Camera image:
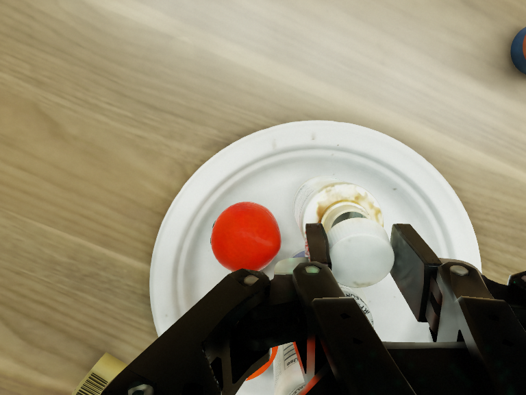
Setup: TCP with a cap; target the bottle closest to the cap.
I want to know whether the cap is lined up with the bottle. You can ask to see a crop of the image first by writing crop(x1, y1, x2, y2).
crop(270, 180, 410, 320)
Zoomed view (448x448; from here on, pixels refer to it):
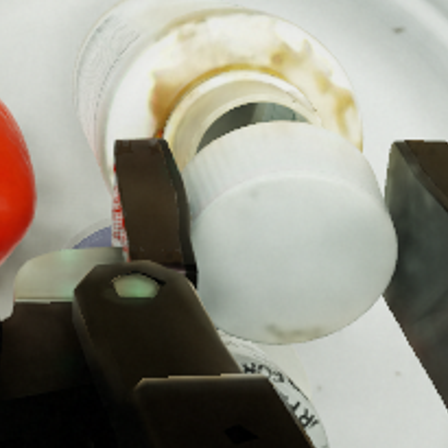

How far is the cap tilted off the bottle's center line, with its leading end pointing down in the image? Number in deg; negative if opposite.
-22

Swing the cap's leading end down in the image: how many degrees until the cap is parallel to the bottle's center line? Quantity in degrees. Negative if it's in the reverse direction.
+22

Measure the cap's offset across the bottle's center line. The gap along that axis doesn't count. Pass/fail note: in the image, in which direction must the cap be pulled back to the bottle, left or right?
Right

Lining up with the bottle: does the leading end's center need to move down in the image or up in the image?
Up

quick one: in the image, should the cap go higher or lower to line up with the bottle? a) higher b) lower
a
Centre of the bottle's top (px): (260, 167)
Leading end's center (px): (272, 208)
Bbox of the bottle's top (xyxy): [186, 94, 334, 239]
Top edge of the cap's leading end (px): (283, 119)
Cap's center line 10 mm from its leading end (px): (287, 257)
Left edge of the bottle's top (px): (185, 167)
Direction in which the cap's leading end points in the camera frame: [0.01, -0.49, 0.87]
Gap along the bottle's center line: 20.8 mm
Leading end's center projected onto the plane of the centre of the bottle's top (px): (241, 175)
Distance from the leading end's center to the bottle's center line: 3.0 mm
